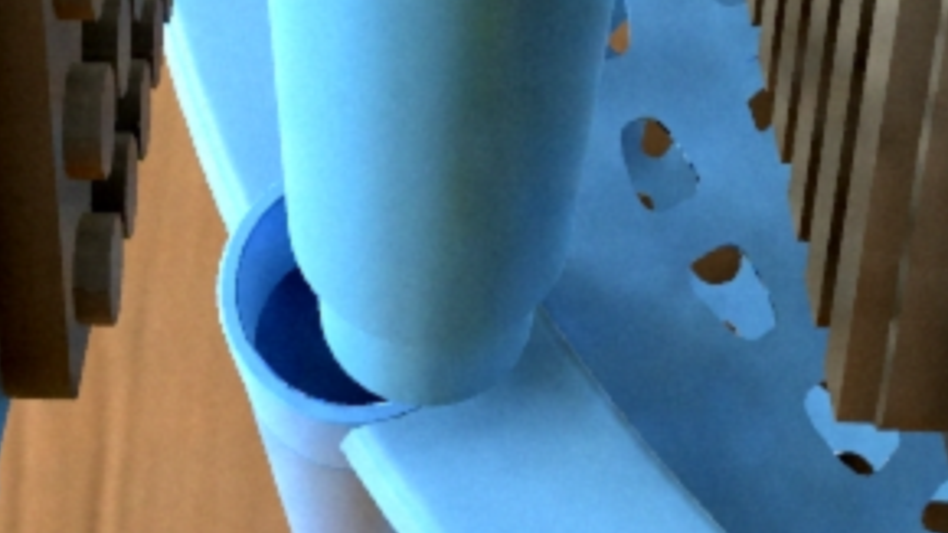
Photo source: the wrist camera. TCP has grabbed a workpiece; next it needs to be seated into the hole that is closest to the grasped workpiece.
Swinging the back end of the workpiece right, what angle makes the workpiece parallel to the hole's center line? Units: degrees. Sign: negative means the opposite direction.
0
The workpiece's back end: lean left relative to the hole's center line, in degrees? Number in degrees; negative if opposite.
0
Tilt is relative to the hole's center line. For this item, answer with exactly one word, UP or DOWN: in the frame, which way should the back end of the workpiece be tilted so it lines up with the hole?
DOWN
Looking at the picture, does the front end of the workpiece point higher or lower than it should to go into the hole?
lower
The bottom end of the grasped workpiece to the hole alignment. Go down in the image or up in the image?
up
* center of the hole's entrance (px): (355, 287)
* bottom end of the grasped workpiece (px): (426, 308)
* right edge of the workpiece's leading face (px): (532, 307)
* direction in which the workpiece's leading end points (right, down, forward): [0.04, 0.50, 0.87]
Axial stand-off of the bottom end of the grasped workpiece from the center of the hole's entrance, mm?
Unclear when looking along the axis: probably 0 to 19 mm. A side view would settle it.
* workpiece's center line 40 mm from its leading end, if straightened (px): (438, 184)
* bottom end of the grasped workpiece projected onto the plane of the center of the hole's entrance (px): (425, 318)
